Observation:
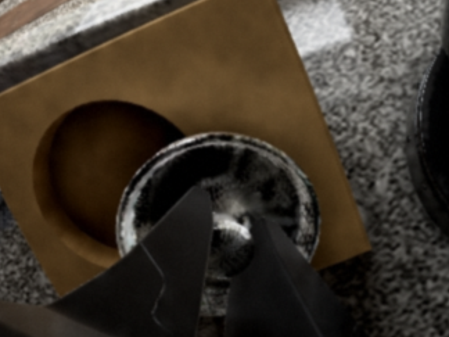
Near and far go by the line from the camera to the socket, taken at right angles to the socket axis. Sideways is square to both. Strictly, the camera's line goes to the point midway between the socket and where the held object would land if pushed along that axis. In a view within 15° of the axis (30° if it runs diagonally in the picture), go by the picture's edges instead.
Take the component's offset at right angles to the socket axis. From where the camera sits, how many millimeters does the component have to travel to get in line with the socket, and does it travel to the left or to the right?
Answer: 24 mm, to the left

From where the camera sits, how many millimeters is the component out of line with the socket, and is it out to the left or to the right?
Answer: 24 mm, to the right

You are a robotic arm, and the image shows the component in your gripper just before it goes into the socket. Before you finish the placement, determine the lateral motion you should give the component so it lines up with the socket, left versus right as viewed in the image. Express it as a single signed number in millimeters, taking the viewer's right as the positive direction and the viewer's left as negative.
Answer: -24 mm

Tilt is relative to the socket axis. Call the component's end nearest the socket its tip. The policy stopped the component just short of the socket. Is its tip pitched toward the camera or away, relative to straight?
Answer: Its tip is pitched away from the camera.

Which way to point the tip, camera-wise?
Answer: Toward the camera.

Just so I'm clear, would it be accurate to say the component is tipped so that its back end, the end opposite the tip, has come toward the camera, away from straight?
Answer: Yes

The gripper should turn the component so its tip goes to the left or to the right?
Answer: So the tip goes to the right.

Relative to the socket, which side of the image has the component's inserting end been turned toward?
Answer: Left

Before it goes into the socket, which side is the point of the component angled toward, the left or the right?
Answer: It's angled toward the left.
